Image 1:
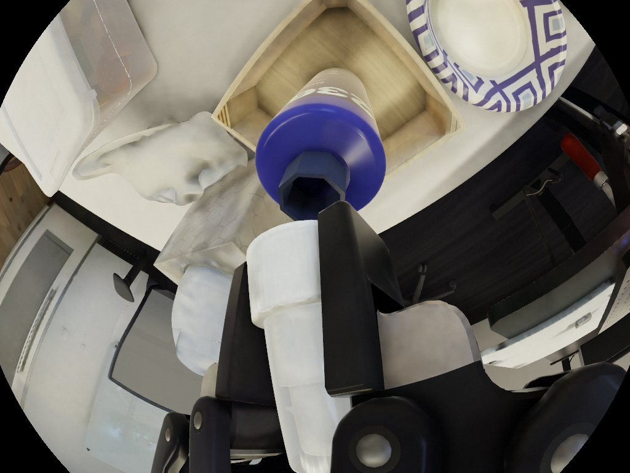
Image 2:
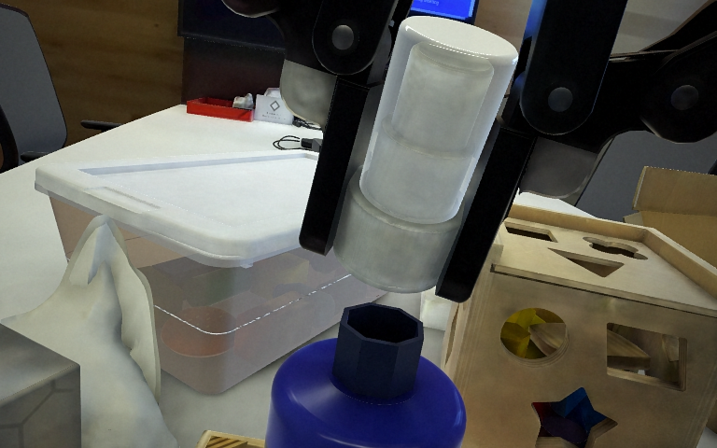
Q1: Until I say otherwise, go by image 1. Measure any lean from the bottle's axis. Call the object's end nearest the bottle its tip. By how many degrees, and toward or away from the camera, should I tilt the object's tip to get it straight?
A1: 7 degrees, away from the camera.
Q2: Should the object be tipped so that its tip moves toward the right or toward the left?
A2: Its tip should move toward the right.
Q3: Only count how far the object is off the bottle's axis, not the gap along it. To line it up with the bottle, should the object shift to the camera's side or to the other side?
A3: the camera's side
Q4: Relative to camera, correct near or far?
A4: Near
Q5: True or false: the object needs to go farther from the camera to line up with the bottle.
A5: False
